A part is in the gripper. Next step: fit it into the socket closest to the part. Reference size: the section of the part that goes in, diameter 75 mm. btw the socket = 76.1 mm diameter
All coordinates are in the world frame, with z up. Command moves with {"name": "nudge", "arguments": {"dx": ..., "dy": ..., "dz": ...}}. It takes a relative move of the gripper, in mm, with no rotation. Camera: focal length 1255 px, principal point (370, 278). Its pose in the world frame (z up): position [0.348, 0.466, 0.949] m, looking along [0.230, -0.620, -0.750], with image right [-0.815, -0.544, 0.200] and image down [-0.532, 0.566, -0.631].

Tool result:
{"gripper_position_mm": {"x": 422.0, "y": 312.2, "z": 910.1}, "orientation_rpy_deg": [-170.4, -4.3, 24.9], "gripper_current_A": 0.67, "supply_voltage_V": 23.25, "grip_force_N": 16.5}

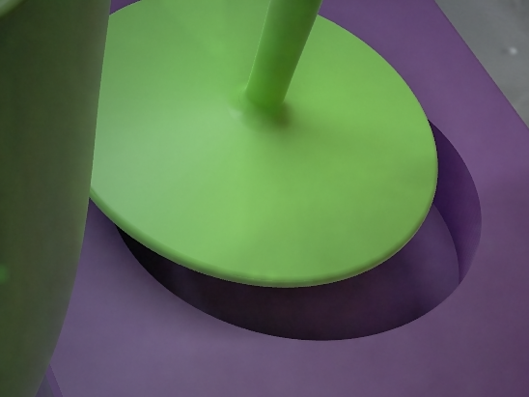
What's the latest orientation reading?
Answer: [-170.4, -4.3, 24.9]

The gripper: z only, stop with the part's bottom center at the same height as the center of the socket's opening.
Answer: {"name": "nudge", "arguments": {"dx": 0.0, "dy": 0.0, "dz": -11.5}}

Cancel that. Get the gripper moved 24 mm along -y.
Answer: {"name": "nudge", "arguments": {"dx": 0.0, "dy": -24.0, "dz": 0.0}}
